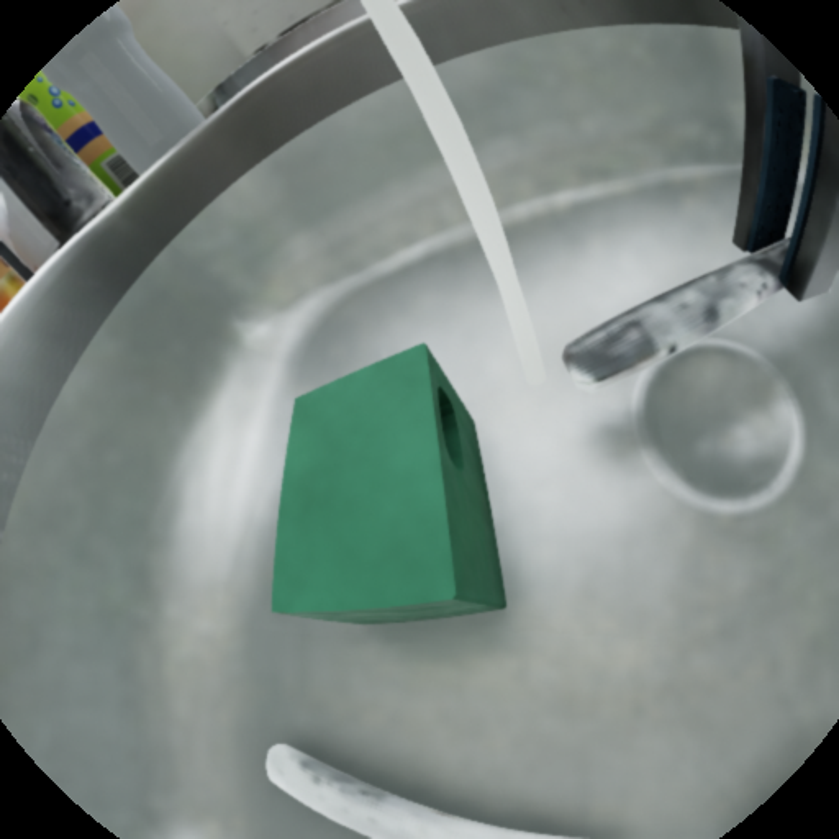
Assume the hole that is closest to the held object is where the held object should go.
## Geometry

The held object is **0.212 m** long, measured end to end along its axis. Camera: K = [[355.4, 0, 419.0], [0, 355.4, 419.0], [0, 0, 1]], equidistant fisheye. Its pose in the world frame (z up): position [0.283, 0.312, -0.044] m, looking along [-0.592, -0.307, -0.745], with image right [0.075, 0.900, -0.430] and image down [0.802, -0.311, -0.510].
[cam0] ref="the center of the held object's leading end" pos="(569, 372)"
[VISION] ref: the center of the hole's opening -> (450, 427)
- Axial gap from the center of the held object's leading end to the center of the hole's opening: 31 mm
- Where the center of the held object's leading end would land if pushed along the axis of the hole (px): (455, 411)
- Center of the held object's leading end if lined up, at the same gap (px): (580, 384)
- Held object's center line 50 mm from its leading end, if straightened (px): (727, 317)
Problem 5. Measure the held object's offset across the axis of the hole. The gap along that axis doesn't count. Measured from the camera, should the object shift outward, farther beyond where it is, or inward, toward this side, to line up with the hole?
Inward
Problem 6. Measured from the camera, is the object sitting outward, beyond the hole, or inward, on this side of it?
Outward
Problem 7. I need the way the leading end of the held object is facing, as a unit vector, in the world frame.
[0.07, -0.99, -0.10]
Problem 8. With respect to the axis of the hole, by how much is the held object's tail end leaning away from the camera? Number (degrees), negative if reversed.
-2
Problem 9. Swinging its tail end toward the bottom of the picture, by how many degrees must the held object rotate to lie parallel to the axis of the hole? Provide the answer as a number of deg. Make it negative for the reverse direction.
7
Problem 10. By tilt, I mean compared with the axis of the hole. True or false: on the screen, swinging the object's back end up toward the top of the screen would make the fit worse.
True
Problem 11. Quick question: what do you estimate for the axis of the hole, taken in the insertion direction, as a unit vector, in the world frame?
[0.00, -1.00, 0.00]
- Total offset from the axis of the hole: 12 mm
